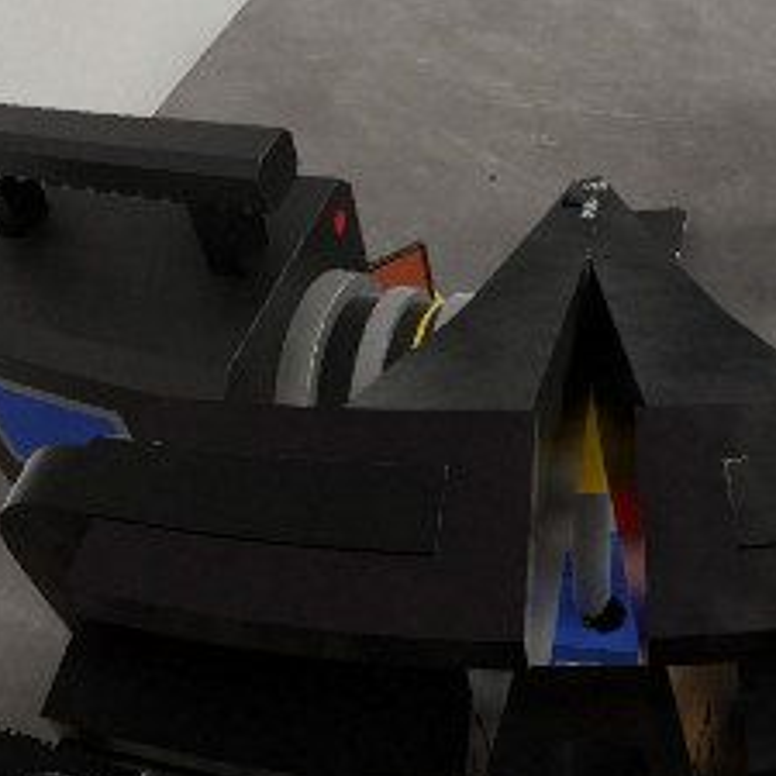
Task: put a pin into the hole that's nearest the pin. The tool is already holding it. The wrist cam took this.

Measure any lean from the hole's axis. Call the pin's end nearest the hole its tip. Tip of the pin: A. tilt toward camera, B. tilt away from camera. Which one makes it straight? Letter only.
B
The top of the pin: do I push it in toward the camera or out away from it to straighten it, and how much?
In toward the camera, 2 degrees
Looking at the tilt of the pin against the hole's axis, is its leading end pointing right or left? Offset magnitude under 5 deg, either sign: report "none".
none
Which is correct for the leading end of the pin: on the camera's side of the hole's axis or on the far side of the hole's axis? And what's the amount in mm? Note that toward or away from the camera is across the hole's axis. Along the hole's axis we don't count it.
Far side, 0.8 mm
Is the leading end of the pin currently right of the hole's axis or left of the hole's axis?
Left
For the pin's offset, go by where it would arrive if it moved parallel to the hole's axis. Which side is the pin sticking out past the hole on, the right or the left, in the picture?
left
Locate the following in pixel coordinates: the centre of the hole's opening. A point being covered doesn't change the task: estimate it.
[603, 614]
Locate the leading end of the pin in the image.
[591, 609]
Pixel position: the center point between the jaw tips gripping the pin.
[587, 223]
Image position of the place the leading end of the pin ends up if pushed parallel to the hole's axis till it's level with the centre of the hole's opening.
[591, 611]
